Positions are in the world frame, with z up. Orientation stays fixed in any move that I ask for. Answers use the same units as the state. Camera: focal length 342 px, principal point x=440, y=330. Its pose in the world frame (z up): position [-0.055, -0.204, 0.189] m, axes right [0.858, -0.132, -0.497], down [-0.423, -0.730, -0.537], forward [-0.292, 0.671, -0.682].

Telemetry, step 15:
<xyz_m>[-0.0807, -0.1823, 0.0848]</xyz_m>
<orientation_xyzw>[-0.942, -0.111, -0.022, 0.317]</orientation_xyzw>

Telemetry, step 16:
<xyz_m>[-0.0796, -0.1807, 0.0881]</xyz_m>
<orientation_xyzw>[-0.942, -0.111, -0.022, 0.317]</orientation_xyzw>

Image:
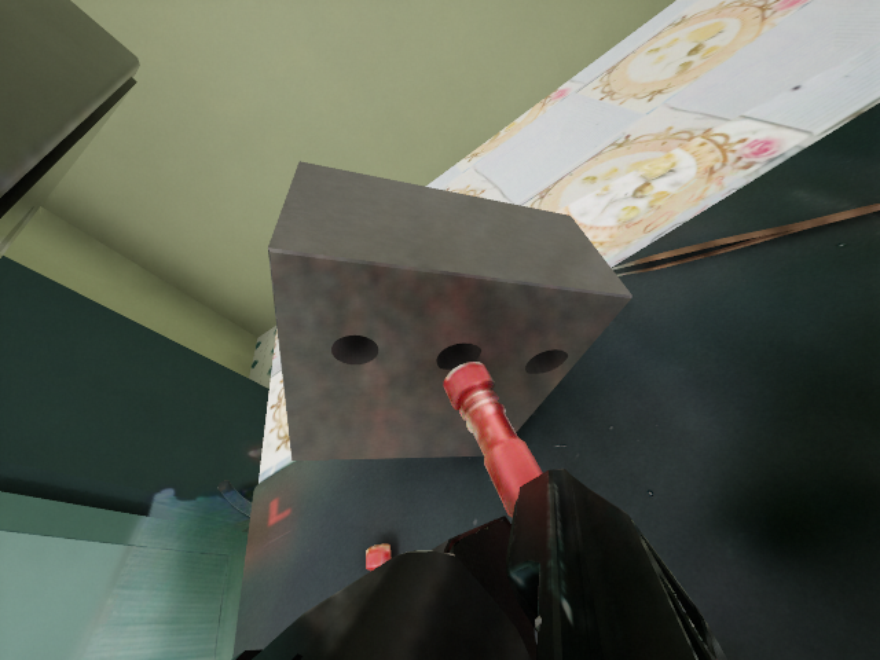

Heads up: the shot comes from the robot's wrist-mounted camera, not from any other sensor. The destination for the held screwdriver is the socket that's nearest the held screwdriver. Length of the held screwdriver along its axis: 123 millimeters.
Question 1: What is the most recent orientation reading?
[-0.942, -0.111, -0.022, 0.317]
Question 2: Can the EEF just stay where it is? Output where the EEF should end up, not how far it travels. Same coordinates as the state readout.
[-0.0796, -0.1807, 0.0881]
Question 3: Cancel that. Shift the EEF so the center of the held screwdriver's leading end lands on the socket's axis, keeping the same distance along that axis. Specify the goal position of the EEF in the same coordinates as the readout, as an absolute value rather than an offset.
[-0.0797, -0.1807, 0.0879]
